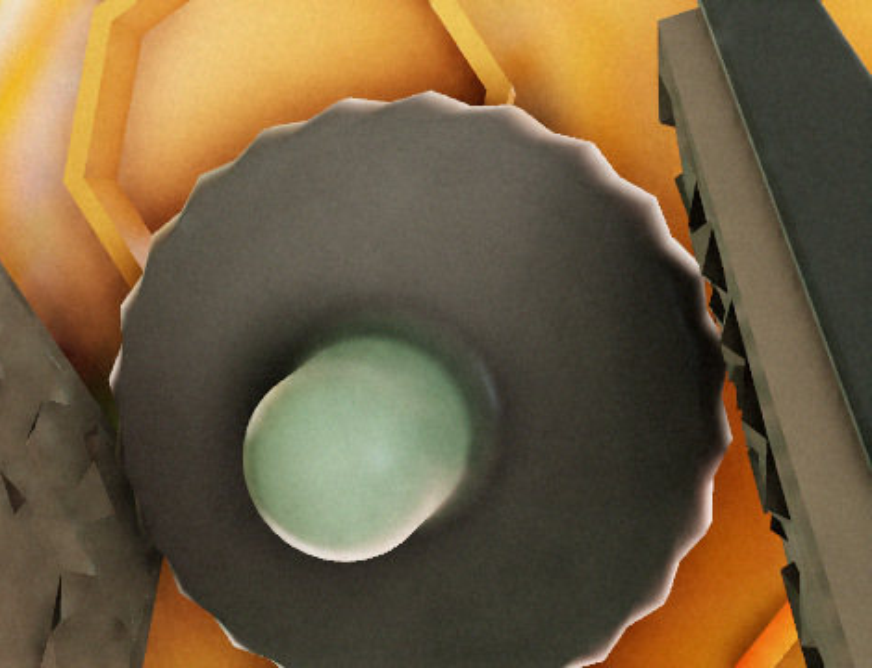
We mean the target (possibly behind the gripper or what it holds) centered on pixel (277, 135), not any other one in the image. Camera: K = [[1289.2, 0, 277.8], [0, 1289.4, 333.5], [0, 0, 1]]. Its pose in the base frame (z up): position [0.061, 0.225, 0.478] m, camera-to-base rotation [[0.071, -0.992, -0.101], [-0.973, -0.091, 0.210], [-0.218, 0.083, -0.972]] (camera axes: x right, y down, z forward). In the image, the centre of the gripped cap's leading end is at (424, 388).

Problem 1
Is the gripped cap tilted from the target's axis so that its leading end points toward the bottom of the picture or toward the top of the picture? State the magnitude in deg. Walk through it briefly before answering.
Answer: Leading end at (424, 388)
20 mm back along its center line: (347, 455)
If it were straight, that would be at (378, 441)
The difference has a component of 14.7 px toward the bottom of the picture
At about 20.9 px/mm, that's 14.7 / 20.9 = 0.7 mm
Its back end leans asin(0.7 / 20) = 2° that way, so its leading end points toward the top of the picture
=> up, 2 degrees

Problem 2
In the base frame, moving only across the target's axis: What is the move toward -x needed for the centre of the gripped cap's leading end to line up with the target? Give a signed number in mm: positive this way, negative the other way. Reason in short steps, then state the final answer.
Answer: Move to the right ≈ -10.2 mm, along [0.07, -1.00, 0.00]
Move toward the bottom of the picture ≈ -16.0 mm, along [-1.00, -0.07, 0.00]
x: -10.2 × 0.07 + -16.0 × -1.0 = 15.3 mm
=> -15.3

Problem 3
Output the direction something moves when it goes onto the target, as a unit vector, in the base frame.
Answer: [0.00, 0.00, -1.00]

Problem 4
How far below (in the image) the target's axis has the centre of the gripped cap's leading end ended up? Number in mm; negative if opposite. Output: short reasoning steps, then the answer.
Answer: Leading end at (424, 388), target at (277, 135)
Gap along the axis ≈ 3.7 mm
Pushed straight on, it lands at (430, 381)
Its miss has a component of 245.8 px toward the bottom of the picture
Scale that way ≈ 15.33 px/mm
Offset = 245.8 / 15.33 = 16.0 mm
=> 16.0

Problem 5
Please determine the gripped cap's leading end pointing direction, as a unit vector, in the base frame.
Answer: [0.04, -0.07, -1.00]

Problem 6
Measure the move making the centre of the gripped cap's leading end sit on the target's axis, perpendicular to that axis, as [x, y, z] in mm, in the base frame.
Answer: [15.2, 11.3, 0.0]

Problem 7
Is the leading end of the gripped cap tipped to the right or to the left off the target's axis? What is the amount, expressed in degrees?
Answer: right, 4 degrees
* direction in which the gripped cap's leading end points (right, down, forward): [0.29, -0.12, 0.95]
